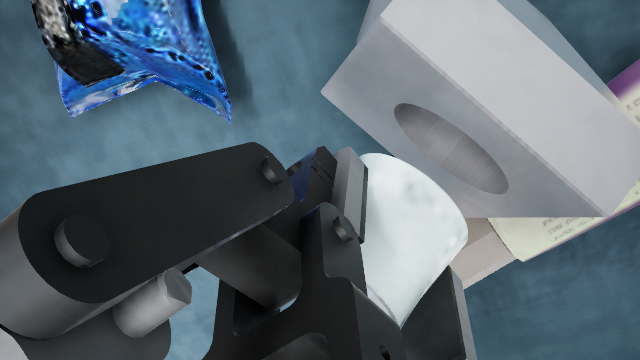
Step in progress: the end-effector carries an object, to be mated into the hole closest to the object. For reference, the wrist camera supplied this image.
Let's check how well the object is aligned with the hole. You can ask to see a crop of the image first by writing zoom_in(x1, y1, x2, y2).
zoom_in(300, 70, 530, 300)
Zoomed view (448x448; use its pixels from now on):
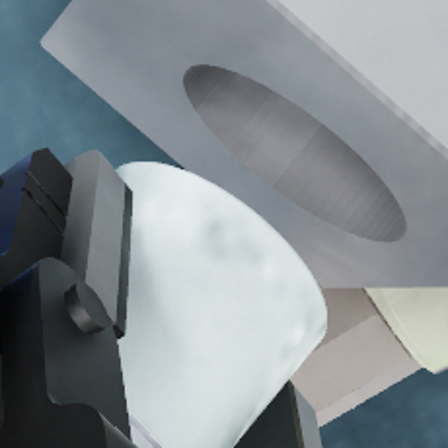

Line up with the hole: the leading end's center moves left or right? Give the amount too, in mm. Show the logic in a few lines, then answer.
Leading end at [214, 255], hole at [290, 155]
Gap along the axis ≈ 17.1 mm
Pushed straight in, it lands at [293, 156]
Its miss has a component of 2.8 px right
Scale that way ≈ 7.59 px/mm
Offset = 2.8 / 7.59 = 0.4 mm
=> 0.4 mm left

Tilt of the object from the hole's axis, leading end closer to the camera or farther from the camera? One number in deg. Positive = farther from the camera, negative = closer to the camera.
14

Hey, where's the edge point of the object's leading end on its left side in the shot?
[112, 174]

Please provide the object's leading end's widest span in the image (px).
266

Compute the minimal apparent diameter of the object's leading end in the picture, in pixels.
113

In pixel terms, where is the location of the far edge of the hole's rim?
[268, 184]

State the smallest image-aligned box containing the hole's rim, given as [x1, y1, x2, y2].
[183, 64, 406, 242]

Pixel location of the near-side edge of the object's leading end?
[253, 207]

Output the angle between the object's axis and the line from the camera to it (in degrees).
65

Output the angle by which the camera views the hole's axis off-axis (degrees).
73

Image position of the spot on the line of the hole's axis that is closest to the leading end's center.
[212, 254]
